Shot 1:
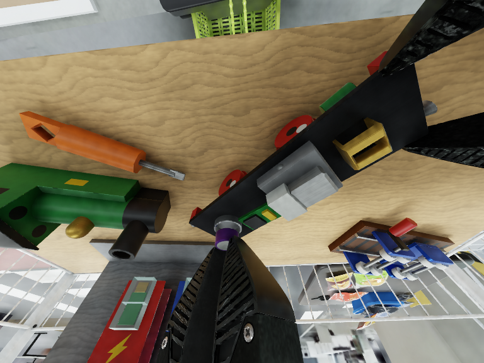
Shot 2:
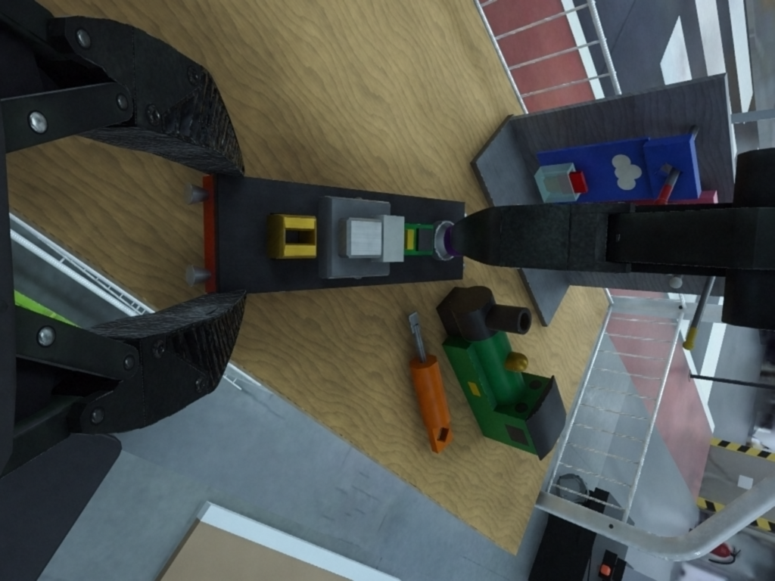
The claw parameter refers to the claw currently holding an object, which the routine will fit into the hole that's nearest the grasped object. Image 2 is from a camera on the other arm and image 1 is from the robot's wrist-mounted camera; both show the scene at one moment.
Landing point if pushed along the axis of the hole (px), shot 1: x=227, y=229
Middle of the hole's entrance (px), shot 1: x=227, y=229
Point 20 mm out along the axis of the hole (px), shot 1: x=226, y=253
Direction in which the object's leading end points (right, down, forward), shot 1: [-0.03, -0.65, 0.76]
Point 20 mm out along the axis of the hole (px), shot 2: x=475, y=240
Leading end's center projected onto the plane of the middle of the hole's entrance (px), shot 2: x=447, y=240
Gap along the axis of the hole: 4 mm
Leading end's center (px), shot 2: x=452, y=240
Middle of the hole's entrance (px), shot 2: x=447, y=240
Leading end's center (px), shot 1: x=227, y=233
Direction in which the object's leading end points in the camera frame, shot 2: [-0.70, -0.04, 0.71]

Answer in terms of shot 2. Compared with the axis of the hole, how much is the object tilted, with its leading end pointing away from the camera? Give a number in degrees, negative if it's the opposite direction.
-1
